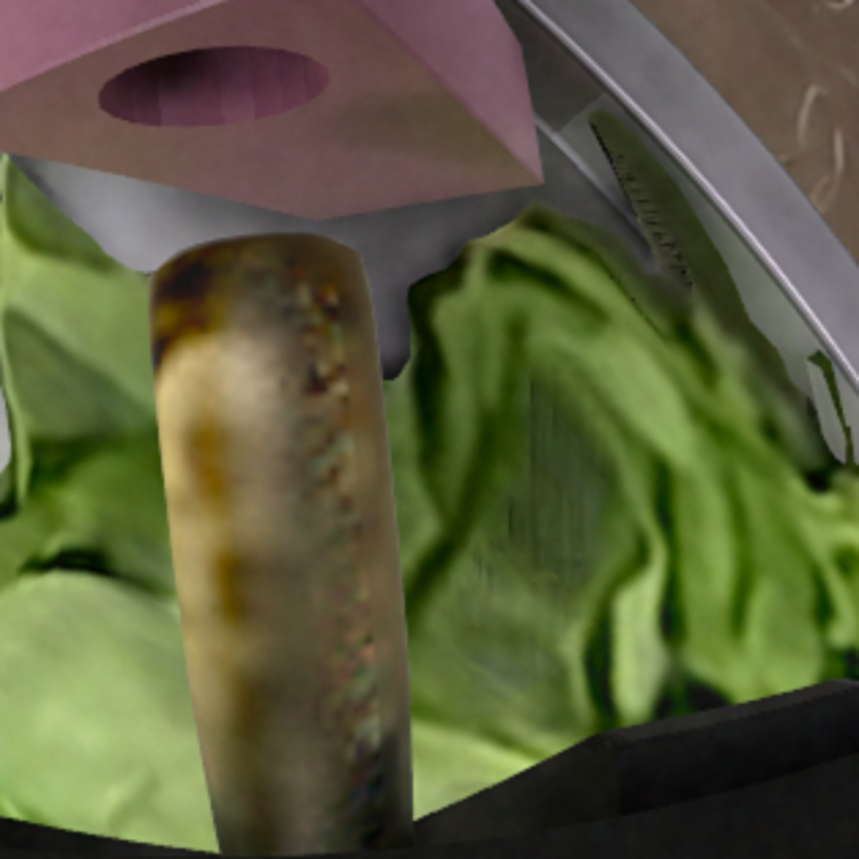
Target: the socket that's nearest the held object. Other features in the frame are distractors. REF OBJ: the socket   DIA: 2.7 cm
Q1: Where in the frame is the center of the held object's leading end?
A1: [254, 253]
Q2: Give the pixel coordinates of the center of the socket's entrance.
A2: [213, 91]
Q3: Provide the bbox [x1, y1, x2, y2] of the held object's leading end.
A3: [152, 227, 356, 275]
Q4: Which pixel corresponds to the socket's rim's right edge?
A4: [330, 81]
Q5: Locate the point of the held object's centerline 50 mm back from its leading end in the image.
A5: [299, 679]
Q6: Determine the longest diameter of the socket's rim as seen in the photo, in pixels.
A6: 233 px
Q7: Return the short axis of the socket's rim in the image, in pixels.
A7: 77 px
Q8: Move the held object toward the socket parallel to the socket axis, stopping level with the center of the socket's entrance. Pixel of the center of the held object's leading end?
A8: [237, 95]
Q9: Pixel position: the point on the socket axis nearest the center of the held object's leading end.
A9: [229, 253]
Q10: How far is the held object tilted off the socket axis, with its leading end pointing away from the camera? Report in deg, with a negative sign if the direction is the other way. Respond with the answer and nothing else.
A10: 5
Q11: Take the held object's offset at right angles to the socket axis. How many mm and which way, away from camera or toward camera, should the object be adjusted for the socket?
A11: 2.3 mm toward the camera.
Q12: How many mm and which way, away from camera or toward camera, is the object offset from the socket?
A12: 2.3 mm away from the camera.
